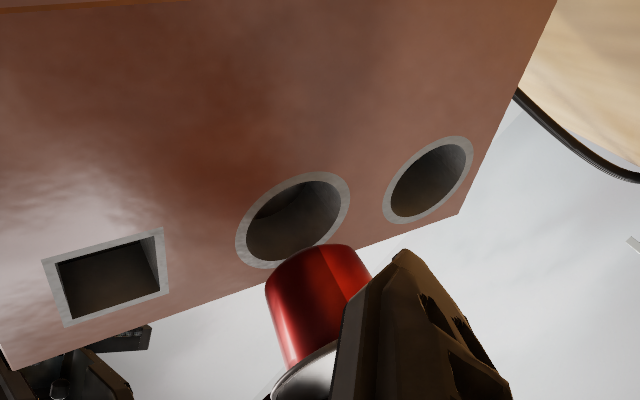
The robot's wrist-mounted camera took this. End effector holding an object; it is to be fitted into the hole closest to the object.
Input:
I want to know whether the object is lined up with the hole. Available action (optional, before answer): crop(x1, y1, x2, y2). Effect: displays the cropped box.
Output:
crop(160, 110, 450, 400)
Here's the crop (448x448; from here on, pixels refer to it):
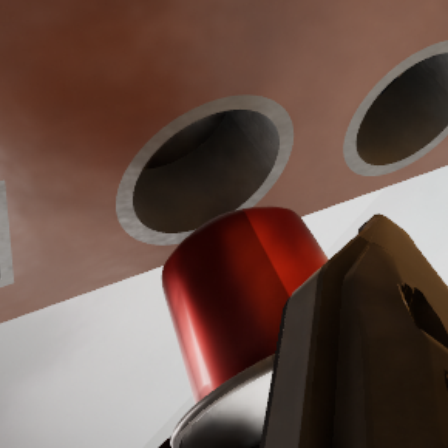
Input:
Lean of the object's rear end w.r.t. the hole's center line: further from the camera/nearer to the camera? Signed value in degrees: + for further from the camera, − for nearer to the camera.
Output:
5
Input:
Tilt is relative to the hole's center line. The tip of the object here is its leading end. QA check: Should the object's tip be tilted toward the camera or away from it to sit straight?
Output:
The tip should be tilted 5° away from the camera.
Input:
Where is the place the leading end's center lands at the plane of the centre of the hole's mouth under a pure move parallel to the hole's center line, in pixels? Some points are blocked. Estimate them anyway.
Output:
(186, 175)
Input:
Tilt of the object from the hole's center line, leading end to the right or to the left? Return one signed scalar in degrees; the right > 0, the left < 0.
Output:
8
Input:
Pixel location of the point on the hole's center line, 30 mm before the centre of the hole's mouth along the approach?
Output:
(303, 310)
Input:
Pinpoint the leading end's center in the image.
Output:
(223, 230)
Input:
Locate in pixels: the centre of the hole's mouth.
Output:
(209, 174)
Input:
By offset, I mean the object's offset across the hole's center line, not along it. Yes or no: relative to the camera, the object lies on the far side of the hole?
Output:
No
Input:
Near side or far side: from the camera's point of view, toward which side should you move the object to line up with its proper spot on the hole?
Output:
Far side
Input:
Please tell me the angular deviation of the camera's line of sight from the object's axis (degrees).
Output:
64
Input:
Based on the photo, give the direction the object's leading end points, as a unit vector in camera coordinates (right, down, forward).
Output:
[-0.39, -0.76, 0.52]
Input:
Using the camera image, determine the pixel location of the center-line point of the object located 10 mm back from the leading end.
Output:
(248, 285)
